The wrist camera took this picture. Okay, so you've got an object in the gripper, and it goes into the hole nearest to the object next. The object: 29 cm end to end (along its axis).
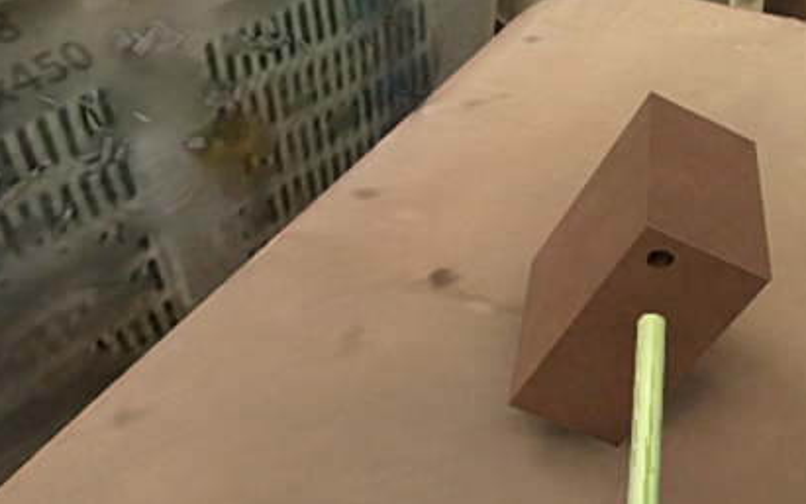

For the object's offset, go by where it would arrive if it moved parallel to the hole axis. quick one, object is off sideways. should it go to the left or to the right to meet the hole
to the right
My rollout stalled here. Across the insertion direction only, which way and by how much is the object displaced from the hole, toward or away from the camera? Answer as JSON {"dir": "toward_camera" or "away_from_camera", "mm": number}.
{"dir": "toward_camera", "mm": 7.2}
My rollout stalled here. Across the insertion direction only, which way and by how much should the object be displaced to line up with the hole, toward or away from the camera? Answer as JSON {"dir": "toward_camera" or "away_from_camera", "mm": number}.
{"dir": "away_from_camera", "mm": 7.2}
